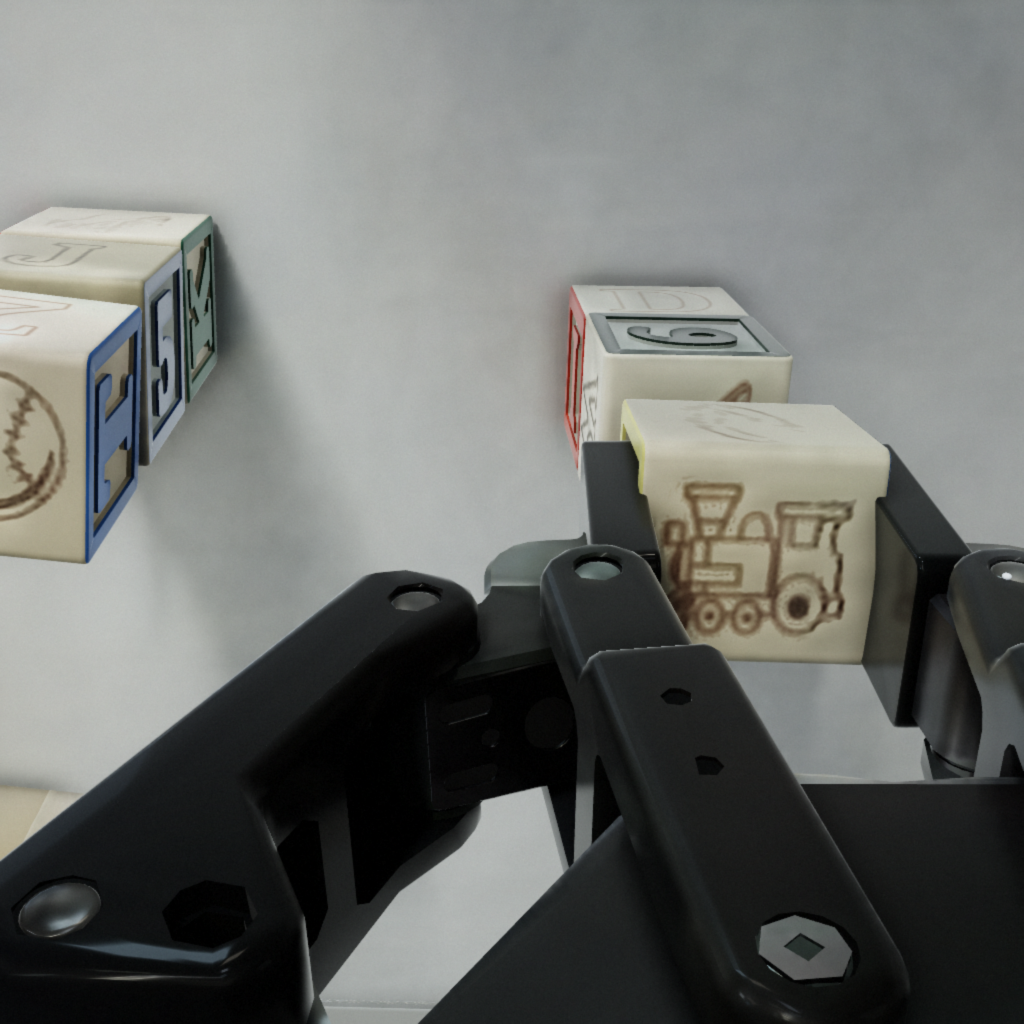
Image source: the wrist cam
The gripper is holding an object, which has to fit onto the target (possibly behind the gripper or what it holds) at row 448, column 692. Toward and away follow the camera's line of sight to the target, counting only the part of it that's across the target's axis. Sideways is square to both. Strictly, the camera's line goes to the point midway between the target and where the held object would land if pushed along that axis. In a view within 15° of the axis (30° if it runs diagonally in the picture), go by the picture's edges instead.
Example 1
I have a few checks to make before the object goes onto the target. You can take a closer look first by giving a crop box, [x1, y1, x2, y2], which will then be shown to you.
[480, 320, 900, 740]
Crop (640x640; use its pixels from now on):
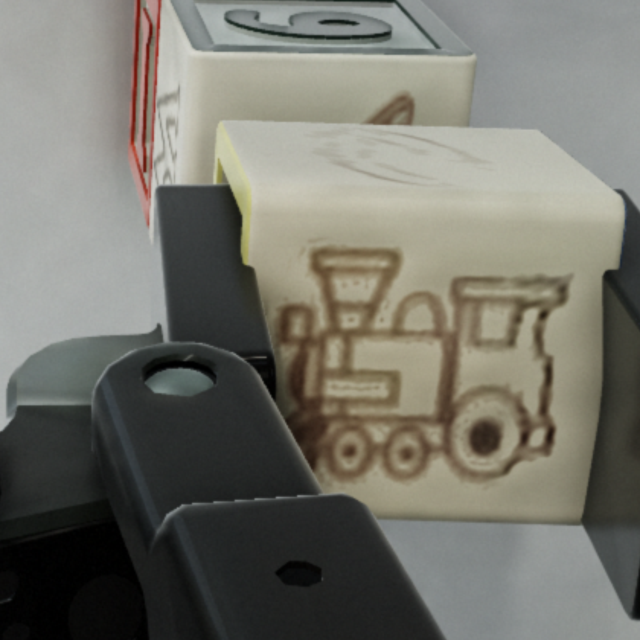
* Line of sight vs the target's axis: 22°
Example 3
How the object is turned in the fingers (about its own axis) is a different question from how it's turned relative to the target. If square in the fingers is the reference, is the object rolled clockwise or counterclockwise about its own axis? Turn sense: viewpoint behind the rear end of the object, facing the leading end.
Clockwise
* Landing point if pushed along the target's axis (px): (326, 197)
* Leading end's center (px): (365, 267)
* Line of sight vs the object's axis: 18°
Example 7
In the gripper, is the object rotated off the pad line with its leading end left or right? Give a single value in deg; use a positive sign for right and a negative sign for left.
0
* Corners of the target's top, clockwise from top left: (191, 50), (481, 55), (448, 331), (173, 328)
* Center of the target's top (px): (323, 195)
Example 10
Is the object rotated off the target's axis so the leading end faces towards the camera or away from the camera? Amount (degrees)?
Away, 6°
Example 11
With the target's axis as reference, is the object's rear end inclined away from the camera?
No
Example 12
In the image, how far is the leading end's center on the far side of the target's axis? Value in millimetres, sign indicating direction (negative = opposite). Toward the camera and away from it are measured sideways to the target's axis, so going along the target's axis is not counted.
0.3
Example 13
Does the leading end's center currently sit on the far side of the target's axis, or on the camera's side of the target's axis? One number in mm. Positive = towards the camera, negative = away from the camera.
-0.3
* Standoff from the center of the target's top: 20.2 mm
